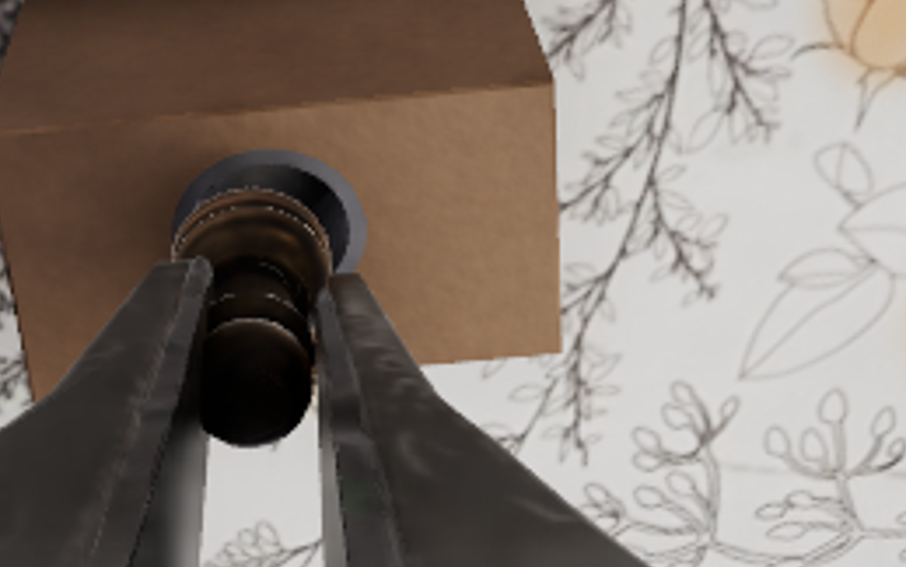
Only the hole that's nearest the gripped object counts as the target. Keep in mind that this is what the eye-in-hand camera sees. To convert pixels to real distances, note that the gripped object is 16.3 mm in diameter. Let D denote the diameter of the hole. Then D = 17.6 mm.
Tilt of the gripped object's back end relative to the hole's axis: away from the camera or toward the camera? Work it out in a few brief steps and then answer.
If it were straight, the gripped object would be seen about 34° from end-on
It's seen about 27° from end-on
Its back end leans 34 - 27 = 7° toward the camera, so its leading end points away from the camera
Answer: Toward

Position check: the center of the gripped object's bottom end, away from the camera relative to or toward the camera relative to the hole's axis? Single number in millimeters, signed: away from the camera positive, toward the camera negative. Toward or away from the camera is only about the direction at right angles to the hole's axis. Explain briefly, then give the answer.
Leading end at (251, 260), hole at (269, 233)
Gap along the axis ≈ 10.5 mm
Pushed straight in, it lands at (251, 205)
Its miss has a component of 28.5 px toward the camera
Scale that way ≈ 7.83 px/mm
Offset = 28.5 / 7.83 = 3.6 mm
Answer: -3.6

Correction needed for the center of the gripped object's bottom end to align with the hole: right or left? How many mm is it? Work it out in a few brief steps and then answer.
Leading end at (251, 260), hole at (269, 233)
Gap along the axis ≈ 10.5 mm
Pushed straight in, it lands at (251, 205)
Its miss has a component of 17.9 px left
Scale that way ≈ 9.15 px/mm
Offset = 17.9 / 9.15 = 2.0 mm
Answer: 2.0 mm right
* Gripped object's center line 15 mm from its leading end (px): (250, 333)
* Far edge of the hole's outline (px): (269, 301)
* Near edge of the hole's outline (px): (269, 164)
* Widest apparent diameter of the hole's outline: 160 px
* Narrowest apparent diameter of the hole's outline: 136 px
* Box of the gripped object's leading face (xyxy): [171, 187, 330, 331]
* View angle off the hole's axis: 33°
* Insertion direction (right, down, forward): [-0.03, -0.40, 0.92]
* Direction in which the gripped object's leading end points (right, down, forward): [-0.03, -0.28, 0.96]
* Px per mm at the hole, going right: 9.1
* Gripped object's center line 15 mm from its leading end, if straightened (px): (250, 350)
